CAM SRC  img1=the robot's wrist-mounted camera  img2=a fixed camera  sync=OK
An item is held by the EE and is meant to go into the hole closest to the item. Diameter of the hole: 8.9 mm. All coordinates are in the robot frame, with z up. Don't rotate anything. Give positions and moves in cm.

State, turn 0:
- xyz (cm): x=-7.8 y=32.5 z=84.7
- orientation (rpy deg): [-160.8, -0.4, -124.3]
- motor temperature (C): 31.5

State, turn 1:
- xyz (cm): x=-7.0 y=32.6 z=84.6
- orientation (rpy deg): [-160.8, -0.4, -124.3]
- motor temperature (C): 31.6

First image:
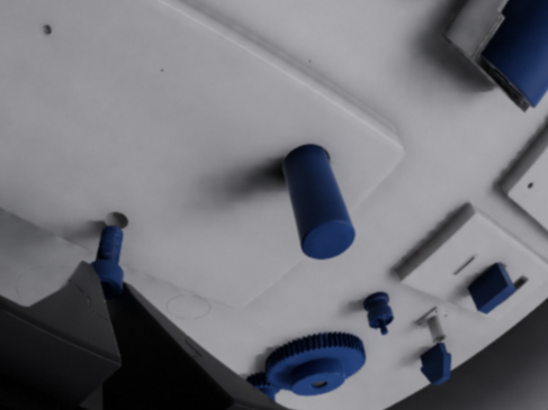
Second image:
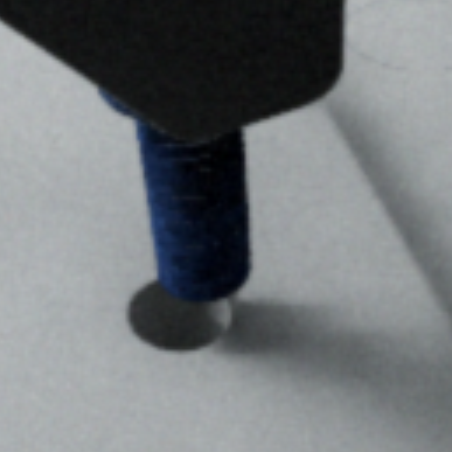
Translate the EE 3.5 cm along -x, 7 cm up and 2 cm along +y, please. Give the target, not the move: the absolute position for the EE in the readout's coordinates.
x=-10.5 y=34.6 z=91.6

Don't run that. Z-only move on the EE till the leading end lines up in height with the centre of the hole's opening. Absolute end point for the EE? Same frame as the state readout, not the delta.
x=-7.0 y=32.6 z=84.2

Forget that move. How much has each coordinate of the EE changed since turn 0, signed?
x=0.8 y=0.1 z=-0.1

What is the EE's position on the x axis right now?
-7.0 cm
